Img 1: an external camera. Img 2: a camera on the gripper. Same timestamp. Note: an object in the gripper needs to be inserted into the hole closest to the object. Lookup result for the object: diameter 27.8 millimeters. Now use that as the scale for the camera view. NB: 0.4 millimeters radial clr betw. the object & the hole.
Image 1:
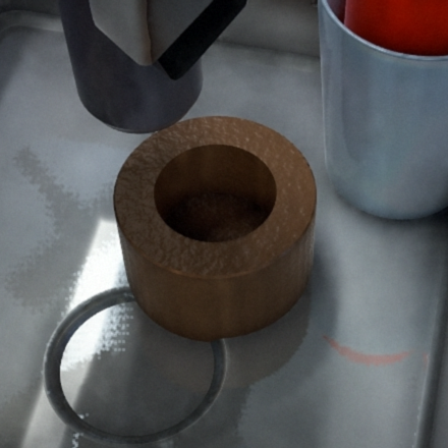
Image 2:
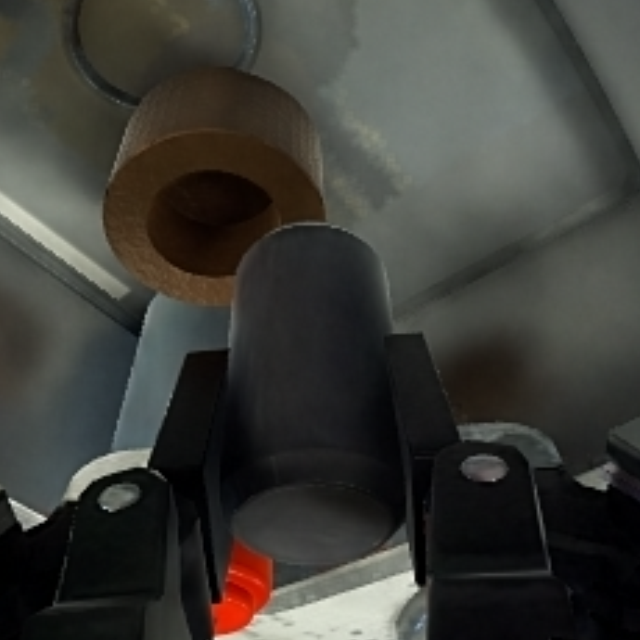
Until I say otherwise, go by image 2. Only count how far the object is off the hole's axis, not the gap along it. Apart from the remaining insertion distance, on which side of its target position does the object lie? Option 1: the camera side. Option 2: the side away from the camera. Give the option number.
1
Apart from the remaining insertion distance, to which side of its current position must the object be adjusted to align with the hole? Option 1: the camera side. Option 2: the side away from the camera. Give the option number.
2
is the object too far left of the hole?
no
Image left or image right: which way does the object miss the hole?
Image right
